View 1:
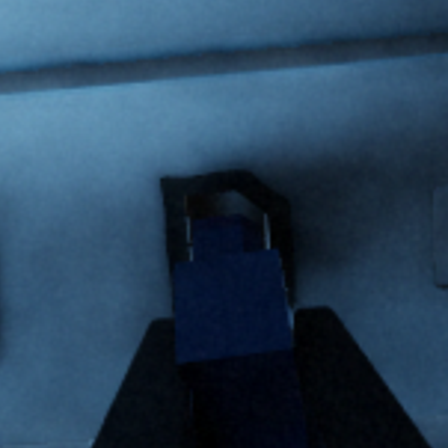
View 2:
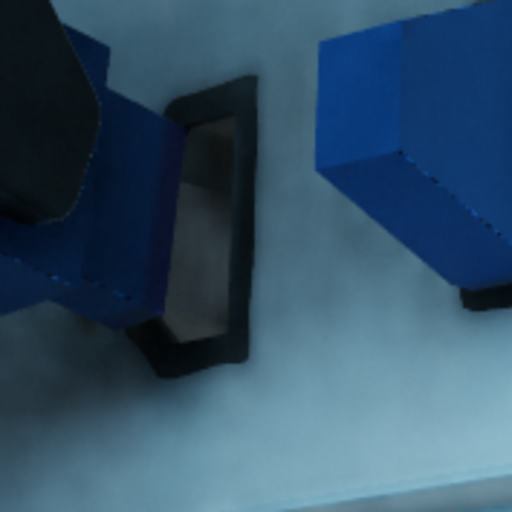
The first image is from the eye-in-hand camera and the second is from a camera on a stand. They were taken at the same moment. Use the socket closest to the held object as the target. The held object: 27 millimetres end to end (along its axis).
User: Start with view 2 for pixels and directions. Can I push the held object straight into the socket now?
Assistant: No. Tilt the held object's tail end 9° down in the image and 3° toward the camera, pivoting on its leading end. Move the held object 1 mm up in the image. Then slide it straight in.
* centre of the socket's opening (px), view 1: (230, 259)
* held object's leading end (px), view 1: (234, 270)
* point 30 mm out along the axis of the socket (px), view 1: (244, 396)
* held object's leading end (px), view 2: (142, 231)
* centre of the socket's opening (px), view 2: (190, 230)
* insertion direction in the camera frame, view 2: [0.71, 0.22, 0.67]
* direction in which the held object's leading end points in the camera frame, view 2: [0.69, 0.38, 0.61]
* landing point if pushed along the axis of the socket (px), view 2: (186, 242)
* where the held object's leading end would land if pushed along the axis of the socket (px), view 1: (232, 252)
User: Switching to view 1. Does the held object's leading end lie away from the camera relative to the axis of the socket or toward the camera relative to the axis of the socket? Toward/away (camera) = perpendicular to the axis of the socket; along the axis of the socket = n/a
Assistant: toward
